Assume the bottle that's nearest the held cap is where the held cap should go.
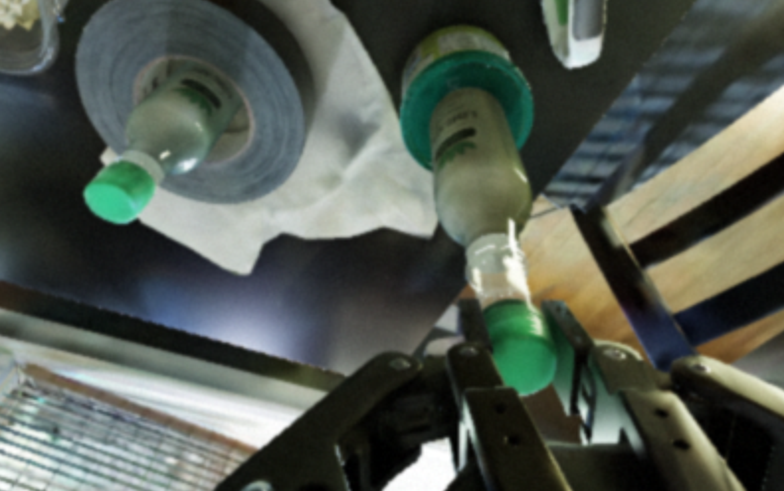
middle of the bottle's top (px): (504, 306)
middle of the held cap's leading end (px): (509, 327)
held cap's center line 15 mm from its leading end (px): (516, 355)
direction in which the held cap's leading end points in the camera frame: [0.06, -0.43, 0.90]
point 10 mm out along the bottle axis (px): (509, 327)
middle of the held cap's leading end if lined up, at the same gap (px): (509, 327)
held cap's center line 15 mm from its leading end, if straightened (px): (516, 363)
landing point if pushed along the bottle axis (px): (504, 306)

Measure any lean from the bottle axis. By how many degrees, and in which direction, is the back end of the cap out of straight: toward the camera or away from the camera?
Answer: 14°, toward the camera

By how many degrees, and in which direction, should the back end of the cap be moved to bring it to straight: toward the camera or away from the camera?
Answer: 14°, away from the camera
